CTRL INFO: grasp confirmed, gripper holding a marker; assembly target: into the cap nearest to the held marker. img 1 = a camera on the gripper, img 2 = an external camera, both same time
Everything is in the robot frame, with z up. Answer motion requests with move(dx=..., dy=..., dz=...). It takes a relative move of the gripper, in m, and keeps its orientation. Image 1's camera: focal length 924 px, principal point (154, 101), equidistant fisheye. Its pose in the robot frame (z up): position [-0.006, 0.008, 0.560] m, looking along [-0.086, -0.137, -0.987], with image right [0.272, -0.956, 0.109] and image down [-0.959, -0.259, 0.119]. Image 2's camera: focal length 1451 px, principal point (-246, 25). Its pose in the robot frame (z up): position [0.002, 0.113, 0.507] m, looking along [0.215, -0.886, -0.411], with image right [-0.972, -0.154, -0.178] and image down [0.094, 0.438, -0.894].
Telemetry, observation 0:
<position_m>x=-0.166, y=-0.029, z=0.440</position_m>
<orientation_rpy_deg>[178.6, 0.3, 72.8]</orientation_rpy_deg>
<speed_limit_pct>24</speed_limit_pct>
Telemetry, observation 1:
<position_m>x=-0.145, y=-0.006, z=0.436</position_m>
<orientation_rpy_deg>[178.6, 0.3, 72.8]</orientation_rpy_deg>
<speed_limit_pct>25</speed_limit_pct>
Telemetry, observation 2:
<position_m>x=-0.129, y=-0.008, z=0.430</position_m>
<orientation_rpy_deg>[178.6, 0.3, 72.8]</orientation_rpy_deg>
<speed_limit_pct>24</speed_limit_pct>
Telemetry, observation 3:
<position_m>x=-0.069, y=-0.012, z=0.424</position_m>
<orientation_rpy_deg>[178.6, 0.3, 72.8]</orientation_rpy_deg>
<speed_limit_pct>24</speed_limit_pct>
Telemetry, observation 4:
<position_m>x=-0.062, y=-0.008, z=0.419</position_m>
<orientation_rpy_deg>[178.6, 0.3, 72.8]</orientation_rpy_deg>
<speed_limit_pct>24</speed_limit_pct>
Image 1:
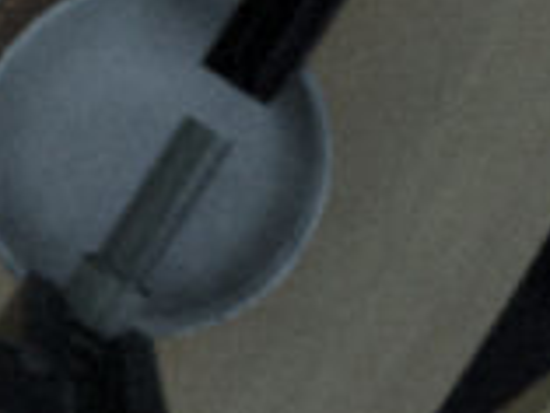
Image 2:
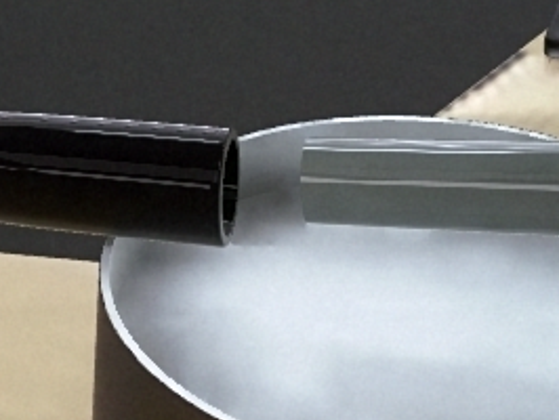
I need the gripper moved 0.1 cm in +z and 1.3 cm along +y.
move(dx=0.000, dy=0.013, dz=0.001)
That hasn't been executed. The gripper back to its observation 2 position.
move(dx=-0.067, dy=0.000, dz=0.011)
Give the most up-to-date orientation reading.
[178.6, 0.3, 72.8]
